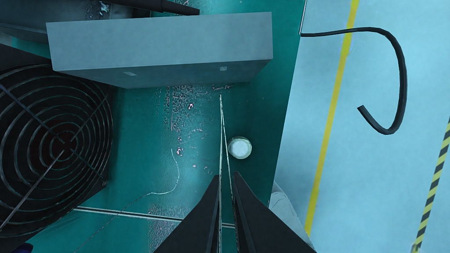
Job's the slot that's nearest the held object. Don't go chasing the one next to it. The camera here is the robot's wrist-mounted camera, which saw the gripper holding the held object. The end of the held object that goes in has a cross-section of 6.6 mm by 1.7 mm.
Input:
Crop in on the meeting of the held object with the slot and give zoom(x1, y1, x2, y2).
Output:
zoom(170, 40, 270, 140)
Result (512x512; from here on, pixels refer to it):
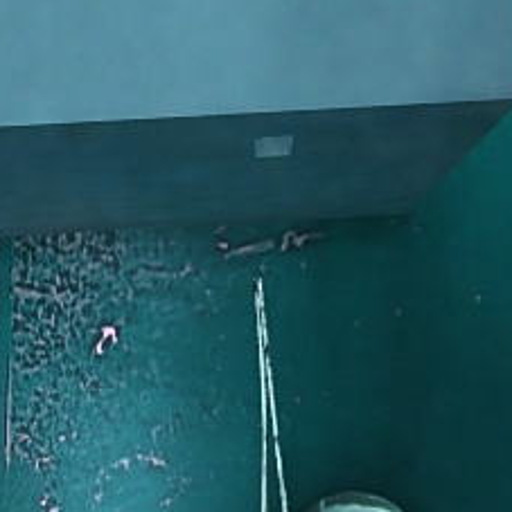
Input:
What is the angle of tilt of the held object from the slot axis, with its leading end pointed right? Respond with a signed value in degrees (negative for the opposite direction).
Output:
0
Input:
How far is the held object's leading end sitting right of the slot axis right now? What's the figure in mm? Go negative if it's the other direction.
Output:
-3.4
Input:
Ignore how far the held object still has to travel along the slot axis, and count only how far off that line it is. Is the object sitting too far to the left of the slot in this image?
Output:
Yes
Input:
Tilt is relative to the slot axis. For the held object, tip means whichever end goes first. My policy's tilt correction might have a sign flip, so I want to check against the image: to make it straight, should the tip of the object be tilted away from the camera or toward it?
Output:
The tip should be tilted toward the camera.
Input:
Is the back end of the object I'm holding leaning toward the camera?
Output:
Yes.
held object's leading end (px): [258, 283]
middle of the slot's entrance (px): [273, 146]
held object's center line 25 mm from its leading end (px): [268, 454]
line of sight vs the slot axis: 76°
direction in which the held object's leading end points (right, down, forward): [-0.06, -0.98, 0.17]
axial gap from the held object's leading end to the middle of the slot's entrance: 19.1 mm
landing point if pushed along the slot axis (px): [249, 147]
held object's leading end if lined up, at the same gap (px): [281, 282]
